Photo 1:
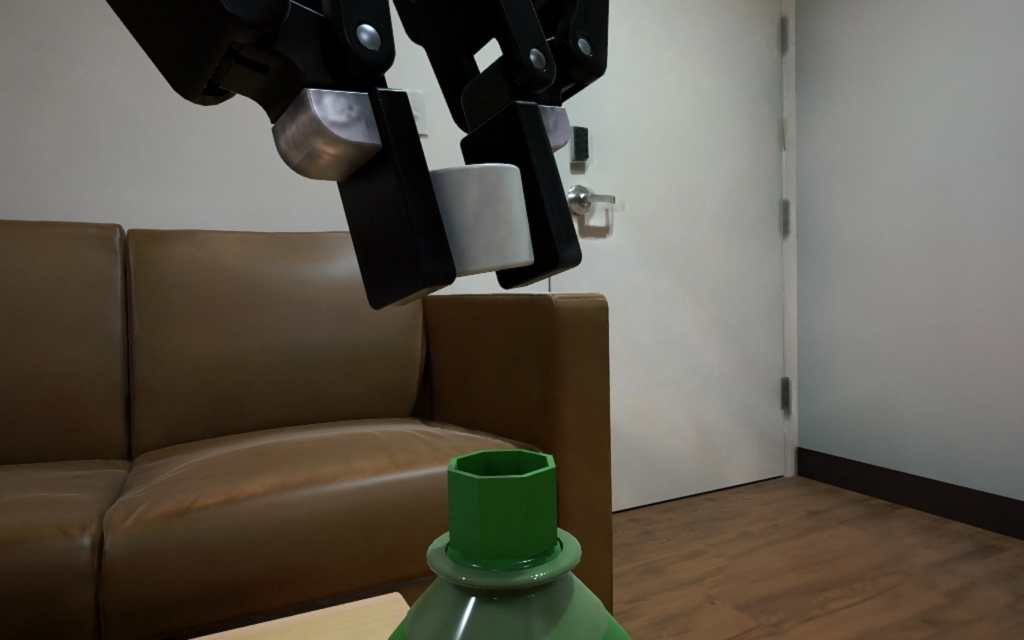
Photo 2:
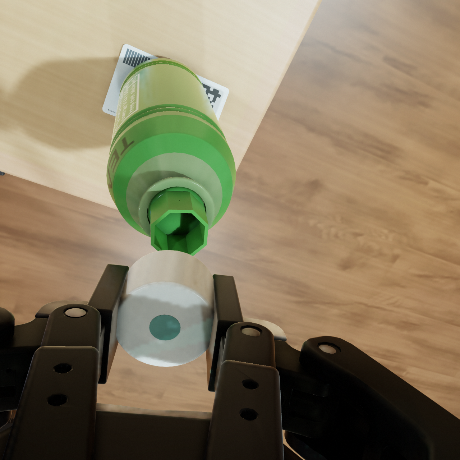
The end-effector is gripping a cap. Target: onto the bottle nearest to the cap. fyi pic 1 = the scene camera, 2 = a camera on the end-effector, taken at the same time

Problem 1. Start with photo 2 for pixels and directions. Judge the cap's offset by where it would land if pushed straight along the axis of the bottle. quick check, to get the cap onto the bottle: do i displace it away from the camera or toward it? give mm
away from the camera, 4.0 mm
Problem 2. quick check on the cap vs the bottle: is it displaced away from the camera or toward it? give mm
toward the camera, 4.0 mm
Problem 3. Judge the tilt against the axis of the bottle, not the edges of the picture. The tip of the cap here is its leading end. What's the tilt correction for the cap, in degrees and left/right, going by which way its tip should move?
6° left
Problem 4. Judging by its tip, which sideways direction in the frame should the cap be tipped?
Left
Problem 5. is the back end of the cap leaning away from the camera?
no
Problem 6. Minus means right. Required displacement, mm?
-5.5 mm
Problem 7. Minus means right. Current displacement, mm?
5.5 mm
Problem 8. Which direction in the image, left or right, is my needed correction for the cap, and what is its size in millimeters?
Right, 5.5 mm
